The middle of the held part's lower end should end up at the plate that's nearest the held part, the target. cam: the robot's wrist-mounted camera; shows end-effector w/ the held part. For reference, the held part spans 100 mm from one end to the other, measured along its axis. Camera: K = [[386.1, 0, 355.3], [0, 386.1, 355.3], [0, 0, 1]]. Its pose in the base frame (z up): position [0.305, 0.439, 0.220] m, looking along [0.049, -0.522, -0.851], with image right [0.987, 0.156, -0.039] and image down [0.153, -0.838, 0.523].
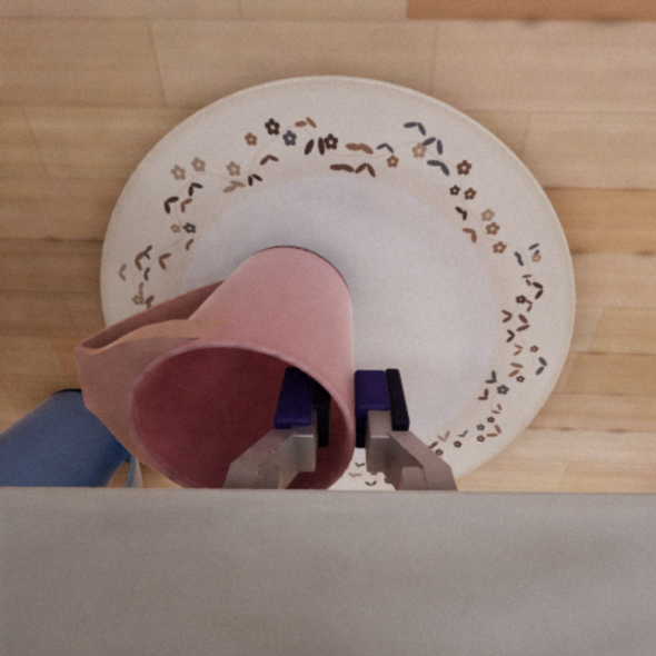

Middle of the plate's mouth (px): [335, 354]
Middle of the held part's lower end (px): [291, 304]
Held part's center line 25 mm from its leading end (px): [283, 327]
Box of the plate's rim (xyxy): [109, 88, 567, 499]
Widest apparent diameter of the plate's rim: 460 px
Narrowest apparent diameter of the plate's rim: 406 px
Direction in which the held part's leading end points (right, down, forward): [0.02, -0.55, 0.83]
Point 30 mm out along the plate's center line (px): [331, 384]
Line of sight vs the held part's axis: 27.9 degrees
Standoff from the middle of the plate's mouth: 3.7 mm
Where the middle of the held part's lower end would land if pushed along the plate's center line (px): [292, 301]

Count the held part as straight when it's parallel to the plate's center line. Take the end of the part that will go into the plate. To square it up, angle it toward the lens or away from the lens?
Away from the lens

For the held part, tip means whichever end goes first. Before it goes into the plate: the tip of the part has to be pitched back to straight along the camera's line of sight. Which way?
Away from the lens

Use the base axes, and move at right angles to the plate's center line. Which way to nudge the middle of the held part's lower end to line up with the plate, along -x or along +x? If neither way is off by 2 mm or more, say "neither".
+x

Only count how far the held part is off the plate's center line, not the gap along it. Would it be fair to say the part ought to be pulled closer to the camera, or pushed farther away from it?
pushed

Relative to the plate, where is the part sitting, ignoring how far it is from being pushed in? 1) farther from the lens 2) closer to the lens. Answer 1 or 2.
2

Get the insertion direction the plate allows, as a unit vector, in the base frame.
[0.00, 0.00, -1.00]

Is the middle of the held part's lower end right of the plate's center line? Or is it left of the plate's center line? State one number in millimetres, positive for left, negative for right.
+31.6

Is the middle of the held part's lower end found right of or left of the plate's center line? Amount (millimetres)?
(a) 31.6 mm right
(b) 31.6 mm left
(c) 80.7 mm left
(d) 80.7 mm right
b

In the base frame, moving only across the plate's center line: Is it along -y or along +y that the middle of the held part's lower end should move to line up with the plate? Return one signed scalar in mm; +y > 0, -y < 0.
-29.8

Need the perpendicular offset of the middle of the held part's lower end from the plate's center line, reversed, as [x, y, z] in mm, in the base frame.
[27.9, -29.8, 0.0]

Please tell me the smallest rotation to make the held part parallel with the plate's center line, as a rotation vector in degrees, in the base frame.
[-2, -1, 0]
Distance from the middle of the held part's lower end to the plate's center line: 40.8 mm
